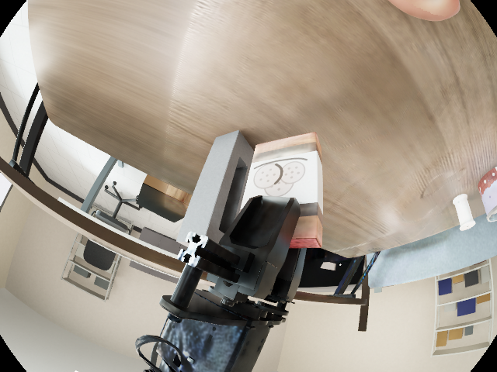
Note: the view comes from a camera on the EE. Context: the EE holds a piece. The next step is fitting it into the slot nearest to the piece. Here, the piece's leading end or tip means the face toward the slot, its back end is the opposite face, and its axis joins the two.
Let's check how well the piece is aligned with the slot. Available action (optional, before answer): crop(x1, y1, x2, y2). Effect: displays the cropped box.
crop(70, 60, 320, 310)
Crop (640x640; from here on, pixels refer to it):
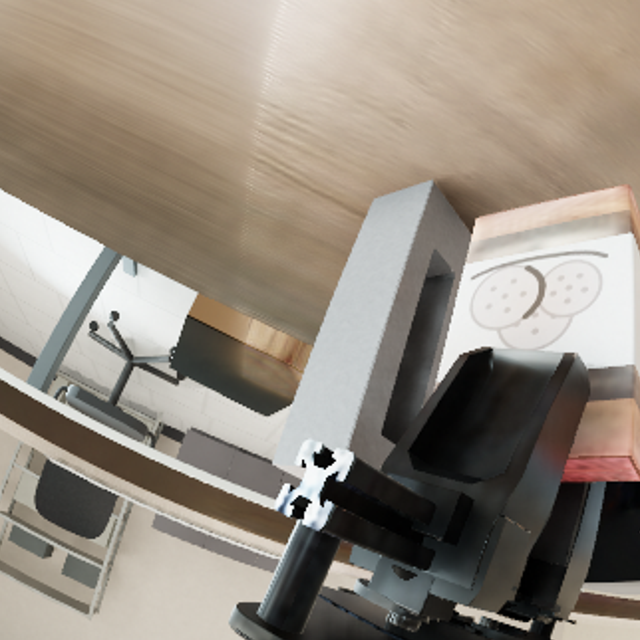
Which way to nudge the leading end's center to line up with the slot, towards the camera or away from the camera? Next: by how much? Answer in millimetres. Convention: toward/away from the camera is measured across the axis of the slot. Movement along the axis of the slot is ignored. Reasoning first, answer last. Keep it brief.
Leading end at (464, 334), slot at (422, 343)
Gap along the axis ≈ 34.4 mm
Pushed straight in, it lands at (366, 347)
Its miss has a component of 56.5 px towards the camera
Scale that way ≈ 1.86 px/mm
Offset = 56.5 / 1.86 = 30.4 mm
So: 30.4 mm away
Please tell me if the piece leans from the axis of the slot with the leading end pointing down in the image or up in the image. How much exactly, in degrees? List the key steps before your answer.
Leading end at (464, 334)
30 mm back along its center line: (573, 320)
If it were straight, that would be at (573, 319)
The difference has a component of 0.5 px down in the image
At about 4.18 px/mm, that's 0.5 / 4.18 = 0.1 mm
Its back end leans asin(0.1 / 30) = 0° that way
So: 0°
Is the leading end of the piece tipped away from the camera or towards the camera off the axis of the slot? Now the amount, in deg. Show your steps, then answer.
Leading end at (464, 334)
30 mm back along its center line: (573, 320)
If it were straight, that would be at (573, 319)
The difference has a component of 0.5 px away from the camera
At about 1.23 px/mm, that's 0.5 / 1.23 = 0.4 mm
Its back end leans asin(0.4 / 30) = 1° that way, so its leading end points towards the camera
So: 1° towards
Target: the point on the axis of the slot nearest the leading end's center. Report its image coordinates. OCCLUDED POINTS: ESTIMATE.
(512, 331)
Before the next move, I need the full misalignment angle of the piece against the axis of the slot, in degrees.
1
